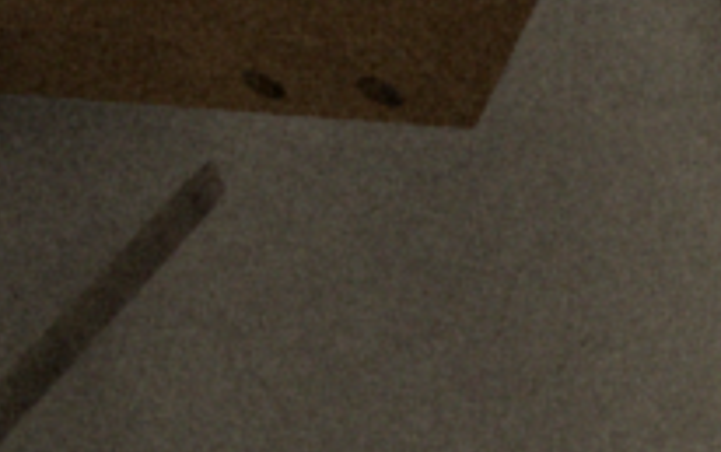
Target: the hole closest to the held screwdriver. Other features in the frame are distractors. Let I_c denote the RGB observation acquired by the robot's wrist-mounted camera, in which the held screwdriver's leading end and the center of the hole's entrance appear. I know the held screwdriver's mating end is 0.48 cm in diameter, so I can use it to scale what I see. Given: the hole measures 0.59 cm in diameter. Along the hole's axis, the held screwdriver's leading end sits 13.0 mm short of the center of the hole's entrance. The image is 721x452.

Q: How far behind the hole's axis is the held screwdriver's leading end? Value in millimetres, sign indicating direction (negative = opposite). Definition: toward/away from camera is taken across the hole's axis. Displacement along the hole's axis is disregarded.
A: 0.1
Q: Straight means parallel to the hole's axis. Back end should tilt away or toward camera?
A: away
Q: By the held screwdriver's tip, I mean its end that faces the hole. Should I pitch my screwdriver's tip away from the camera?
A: No.
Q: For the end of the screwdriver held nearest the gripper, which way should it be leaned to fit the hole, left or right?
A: right
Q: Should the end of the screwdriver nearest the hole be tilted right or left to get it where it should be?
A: left
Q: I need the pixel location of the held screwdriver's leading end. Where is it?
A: (217,174)
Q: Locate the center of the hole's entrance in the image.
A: (263,85)
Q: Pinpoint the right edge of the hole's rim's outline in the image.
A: (284,96)
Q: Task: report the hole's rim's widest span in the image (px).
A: 48
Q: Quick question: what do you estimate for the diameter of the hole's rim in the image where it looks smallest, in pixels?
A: 20
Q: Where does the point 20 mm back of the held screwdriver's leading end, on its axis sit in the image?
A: (116,285)
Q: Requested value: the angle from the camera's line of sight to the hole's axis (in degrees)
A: 65
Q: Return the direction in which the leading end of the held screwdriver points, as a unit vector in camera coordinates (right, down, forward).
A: [0.59, -0.62, 0.52]
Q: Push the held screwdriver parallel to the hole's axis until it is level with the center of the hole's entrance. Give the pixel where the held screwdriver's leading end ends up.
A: (266,86)
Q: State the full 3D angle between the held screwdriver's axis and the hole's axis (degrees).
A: 16
